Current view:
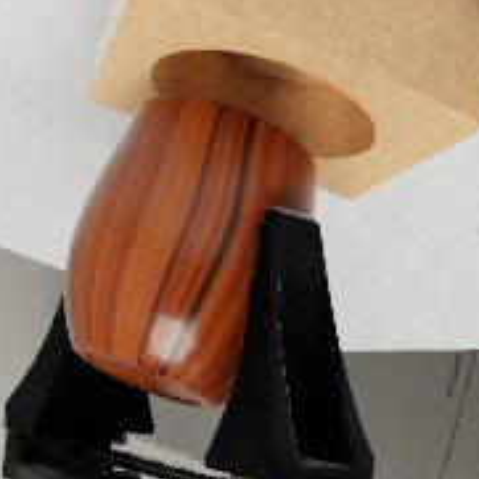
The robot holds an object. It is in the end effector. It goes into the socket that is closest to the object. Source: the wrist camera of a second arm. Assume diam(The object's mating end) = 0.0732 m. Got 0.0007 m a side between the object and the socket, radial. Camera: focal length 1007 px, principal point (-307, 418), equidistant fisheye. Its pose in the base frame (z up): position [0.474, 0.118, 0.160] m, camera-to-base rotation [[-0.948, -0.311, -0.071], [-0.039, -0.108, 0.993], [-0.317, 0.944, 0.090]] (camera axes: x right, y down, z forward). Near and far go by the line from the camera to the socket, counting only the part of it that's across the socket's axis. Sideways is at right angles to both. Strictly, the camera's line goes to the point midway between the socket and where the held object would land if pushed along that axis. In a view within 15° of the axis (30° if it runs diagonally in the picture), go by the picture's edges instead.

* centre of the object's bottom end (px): (227, 144)

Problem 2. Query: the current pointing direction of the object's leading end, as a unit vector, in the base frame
[-0.08, 0.03, -1.00]

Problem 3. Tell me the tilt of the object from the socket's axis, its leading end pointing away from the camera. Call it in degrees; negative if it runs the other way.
+4

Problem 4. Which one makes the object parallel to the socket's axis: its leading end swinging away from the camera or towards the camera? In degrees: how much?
4° towards

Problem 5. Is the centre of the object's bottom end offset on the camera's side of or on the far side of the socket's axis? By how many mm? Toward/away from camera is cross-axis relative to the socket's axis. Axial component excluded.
Can't tell exactly from this view: somewhere between 12.0 mm to the far side and 22.0 mm to the far side. I'd look again from closer, or from another side.
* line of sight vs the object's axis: 68°

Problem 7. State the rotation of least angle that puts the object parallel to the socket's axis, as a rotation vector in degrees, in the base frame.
[-1, -5, 0]
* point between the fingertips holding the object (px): (190, 233)

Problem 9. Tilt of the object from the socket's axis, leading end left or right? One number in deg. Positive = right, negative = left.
+3

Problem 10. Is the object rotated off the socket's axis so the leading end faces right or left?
right
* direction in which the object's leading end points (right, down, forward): [0.39, -0.92, -0.06]
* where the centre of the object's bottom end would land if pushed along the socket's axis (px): (234, 114)
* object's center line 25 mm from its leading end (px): (204, 213)

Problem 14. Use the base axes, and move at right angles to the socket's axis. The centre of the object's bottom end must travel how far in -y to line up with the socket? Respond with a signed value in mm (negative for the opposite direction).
+16.2
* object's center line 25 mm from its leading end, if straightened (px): (208, 216)
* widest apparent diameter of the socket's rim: 236 px
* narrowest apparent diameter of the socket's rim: 87 px

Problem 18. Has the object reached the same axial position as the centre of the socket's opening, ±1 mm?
no
